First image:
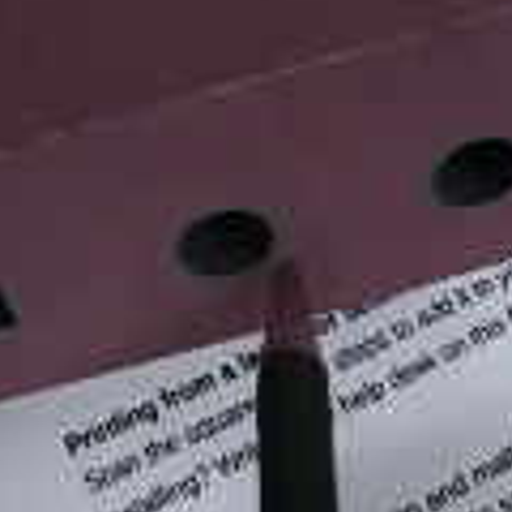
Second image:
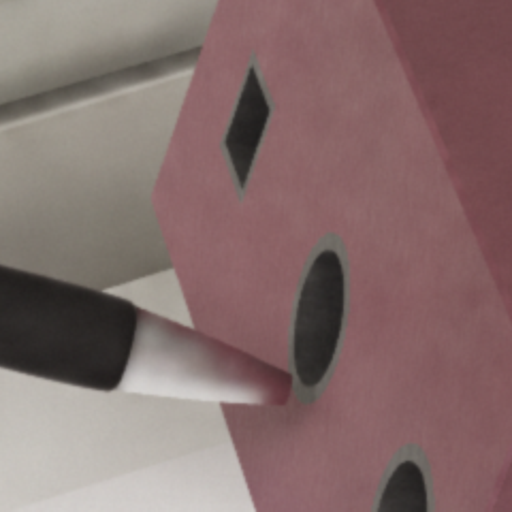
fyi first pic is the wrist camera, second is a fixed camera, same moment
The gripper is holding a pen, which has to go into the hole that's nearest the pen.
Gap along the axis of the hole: 4 mm
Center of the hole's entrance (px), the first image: (225, 244)
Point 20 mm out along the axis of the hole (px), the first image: (250, 350)
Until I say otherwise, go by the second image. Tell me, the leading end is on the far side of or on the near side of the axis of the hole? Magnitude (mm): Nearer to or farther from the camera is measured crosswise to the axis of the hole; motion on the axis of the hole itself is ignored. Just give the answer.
Near side, 5 mm
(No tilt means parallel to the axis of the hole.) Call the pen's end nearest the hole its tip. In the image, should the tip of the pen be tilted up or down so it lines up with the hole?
up
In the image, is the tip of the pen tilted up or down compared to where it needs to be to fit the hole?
down
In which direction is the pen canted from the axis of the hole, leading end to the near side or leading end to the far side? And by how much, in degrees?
Near side, 9 degrees
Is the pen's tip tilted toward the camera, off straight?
Yes.
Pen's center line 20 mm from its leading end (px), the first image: (292, 378)
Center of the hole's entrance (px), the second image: (318, 318)
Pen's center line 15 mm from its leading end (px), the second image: (153, 355)
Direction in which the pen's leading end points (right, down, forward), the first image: [-0.04, -0.76, 0.64]
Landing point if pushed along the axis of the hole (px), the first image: (282, 248)
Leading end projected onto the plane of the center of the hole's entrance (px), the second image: (321, 395)
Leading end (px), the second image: (287, 389)
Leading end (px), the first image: (287, 267)
